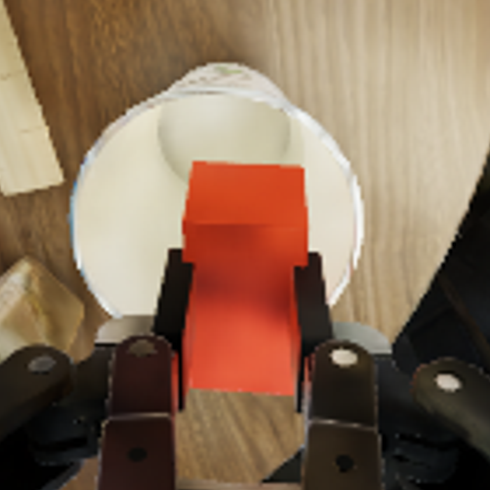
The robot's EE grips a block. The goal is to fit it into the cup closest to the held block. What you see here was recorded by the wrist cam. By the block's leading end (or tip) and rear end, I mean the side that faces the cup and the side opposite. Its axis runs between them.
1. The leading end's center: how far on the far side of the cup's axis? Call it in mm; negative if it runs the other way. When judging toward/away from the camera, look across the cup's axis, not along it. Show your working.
Leading end at [246, 248], cup at [214, 232]
Gap along the axis ≈ 9.1 mm
Pushed straight in, it lands at [246, 235]
Its miss has a component of 1.5 px farther from the camera
Scale that way ≈ 3.05 px/mm
Offset = 1.5 / 3.05 = 0.5 mm
So: 0.5

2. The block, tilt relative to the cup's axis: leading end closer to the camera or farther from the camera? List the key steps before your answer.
If it were straight, the block would be seen about 26° from end-on
It's seen about 37° from end-on
Its rear end leans 37 - 26 = 11° farther from the camera, so its leading end points closer to the camera
So: Closer
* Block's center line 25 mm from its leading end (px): [244, 306]
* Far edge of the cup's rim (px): [210, 350]
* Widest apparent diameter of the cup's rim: 278 px
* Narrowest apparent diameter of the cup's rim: 252 px
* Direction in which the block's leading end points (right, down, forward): [0.07, -0.57, 0.82]
